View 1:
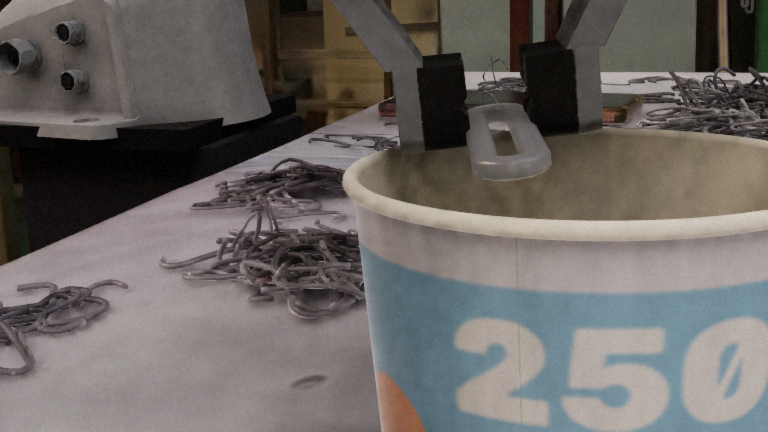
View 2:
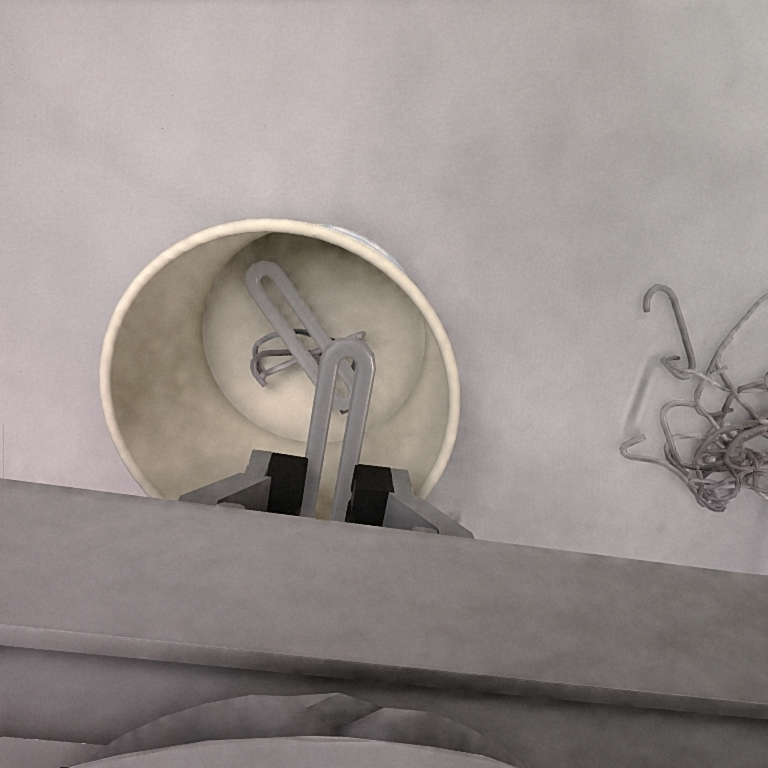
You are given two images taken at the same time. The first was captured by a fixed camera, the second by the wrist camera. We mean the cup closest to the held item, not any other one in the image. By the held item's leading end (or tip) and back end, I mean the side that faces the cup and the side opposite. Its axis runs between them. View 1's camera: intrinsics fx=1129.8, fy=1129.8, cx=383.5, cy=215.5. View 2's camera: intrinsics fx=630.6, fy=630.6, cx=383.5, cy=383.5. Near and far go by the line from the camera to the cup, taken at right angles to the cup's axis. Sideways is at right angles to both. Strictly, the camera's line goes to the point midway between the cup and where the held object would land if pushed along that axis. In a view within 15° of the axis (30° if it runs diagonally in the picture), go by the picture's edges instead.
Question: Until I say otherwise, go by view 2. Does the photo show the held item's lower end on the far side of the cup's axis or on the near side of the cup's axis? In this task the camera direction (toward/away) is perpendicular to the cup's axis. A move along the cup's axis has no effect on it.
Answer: Far side

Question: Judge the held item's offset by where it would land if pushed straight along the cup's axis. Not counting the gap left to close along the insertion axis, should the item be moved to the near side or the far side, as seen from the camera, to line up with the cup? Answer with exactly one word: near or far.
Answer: near

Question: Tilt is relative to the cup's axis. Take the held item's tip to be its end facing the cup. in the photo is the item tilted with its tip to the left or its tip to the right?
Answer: left

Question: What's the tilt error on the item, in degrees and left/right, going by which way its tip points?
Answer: 4.8° left

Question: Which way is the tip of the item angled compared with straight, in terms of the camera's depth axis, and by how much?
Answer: Away from the camera, 2.9°

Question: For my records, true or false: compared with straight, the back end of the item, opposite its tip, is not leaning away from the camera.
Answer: True

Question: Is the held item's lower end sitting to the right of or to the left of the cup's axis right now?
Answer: Right

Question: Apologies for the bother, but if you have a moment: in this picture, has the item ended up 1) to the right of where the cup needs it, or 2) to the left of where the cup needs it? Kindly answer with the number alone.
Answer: 1
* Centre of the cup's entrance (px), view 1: [590, 165]
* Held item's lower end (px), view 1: [503, 146]
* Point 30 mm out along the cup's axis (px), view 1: [592, 7]
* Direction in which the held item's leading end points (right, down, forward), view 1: [0.12, 0.96, 0.25]
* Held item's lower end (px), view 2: [333, 445]
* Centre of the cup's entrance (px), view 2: [278, 406]
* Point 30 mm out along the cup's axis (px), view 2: [251, 457]
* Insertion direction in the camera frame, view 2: [0.04, -0.34, 0.94]
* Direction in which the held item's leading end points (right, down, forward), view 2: [-0.06, -0.32, 0.95]
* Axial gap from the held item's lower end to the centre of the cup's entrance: 2.9 mm
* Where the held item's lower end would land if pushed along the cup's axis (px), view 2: [335, 440]
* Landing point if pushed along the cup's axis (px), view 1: [503, 161]

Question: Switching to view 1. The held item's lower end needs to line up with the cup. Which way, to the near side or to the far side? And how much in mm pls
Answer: Near side, 5.0 mm
